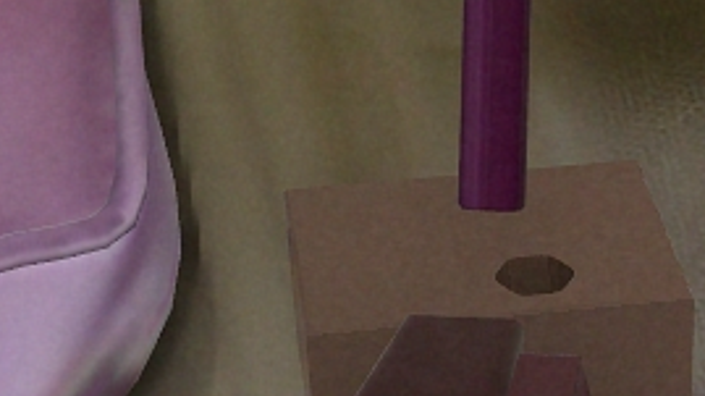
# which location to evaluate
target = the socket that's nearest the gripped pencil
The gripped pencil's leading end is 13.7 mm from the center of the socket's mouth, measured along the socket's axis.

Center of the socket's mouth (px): [534, 275]
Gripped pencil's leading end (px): [491, 209]
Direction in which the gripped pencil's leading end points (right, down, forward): [-0.04, 0.99, 0.16]
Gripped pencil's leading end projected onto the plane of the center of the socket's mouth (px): [494, 305]
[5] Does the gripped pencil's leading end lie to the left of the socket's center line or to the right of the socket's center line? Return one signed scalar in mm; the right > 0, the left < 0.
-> -5.1
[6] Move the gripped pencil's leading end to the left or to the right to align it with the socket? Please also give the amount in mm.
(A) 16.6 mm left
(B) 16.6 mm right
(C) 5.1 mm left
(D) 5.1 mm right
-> D
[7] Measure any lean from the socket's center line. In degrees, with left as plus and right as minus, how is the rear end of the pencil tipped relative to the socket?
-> -3°
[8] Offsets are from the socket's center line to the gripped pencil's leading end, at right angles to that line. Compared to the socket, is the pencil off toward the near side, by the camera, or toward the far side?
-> Toward the near side, 7.1 mm.
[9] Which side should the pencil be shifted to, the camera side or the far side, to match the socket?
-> The far side, 7.1 mm.
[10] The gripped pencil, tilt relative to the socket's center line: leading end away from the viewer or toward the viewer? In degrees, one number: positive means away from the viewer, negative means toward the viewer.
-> -26
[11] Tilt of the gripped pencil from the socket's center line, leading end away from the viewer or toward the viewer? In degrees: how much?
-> Toward, 26 deg
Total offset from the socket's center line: 8.7 mm
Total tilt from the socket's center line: 26 deg
